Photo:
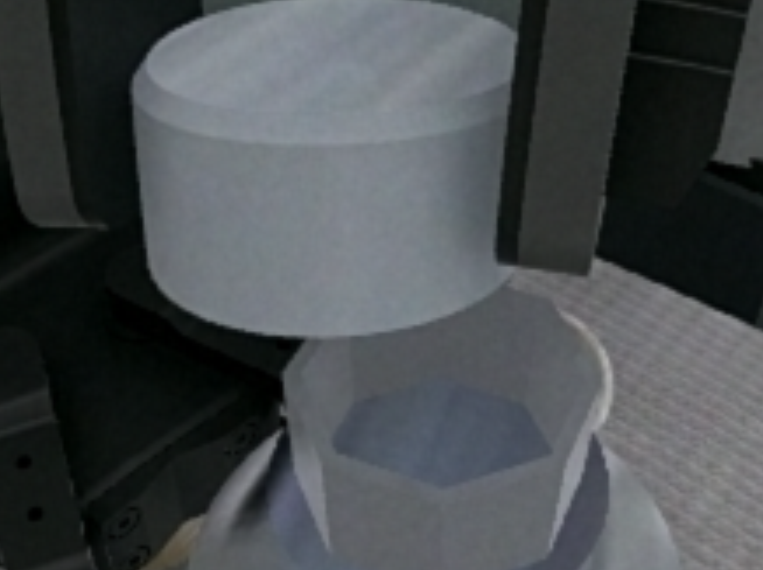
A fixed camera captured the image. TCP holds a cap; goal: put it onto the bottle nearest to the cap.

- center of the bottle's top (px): (442, 372)
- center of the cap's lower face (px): (335, 234)
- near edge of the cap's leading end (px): (327, 338)
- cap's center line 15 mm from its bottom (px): (337, 64)
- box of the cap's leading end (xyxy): [148, 157, 522, 337]
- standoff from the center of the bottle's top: 6 mm
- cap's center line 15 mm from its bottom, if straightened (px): (332, 80)
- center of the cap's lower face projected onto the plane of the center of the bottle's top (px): (337, 284)
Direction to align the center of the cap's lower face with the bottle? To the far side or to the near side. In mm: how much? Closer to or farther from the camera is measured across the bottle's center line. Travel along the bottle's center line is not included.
near side, 11 mm
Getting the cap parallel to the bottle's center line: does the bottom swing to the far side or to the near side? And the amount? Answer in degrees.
far side, 11 deg
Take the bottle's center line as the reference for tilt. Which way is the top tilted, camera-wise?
Away from the camera.
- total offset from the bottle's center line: 14 mm
